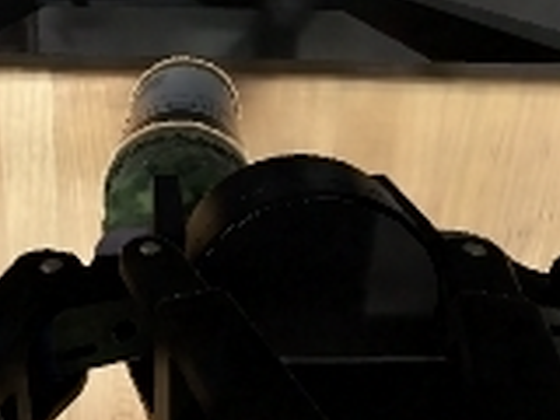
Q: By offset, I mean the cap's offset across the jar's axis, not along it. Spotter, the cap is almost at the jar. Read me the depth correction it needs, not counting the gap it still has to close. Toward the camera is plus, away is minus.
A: -6.0 mm
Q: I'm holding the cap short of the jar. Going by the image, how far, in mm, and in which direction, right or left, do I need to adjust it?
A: 26.9 mm, left
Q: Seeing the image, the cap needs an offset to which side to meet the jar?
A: The left
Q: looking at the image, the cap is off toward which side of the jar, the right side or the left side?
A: the right side
